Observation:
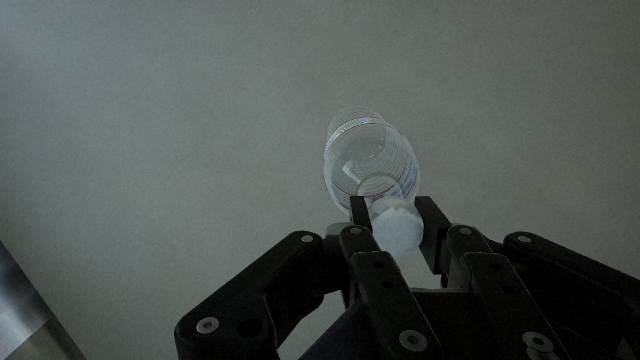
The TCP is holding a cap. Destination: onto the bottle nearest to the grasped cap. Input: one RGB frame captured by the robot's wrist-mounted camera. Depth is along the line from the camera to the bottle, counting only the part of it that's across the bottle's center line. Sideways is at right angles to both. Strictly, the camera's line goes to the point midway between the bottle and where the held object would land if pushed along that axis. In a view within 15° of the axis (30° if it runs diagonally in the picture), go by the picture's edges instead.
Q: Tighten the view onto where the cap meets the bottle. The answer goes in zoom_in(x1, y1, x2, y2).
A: zoom_in(330, 160, 450, 280)
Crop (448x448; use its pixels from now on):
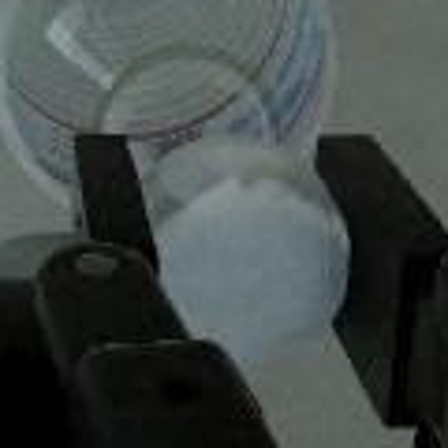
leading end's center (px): x=225, y=233
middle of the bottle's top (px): x=195, y=163
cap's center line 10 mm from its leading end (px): x=240, y=269
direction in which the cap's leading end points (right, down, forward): [0.02, -0.33, 0.94]
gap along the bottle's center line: 9.3 mm
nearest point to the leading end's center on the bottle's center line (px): x=206, y=190
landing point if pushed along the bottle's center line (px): x=214, y=203
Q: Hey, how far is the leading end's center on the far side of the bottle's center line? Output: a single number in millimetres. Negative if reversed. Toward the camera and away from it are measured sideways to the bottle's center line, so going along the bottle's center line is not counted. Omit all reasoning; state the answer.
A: 6.7
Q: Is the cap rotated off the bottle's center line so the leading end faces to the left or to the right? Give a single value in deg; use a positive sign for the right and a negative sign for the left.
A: -1
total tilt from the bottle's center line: 1°
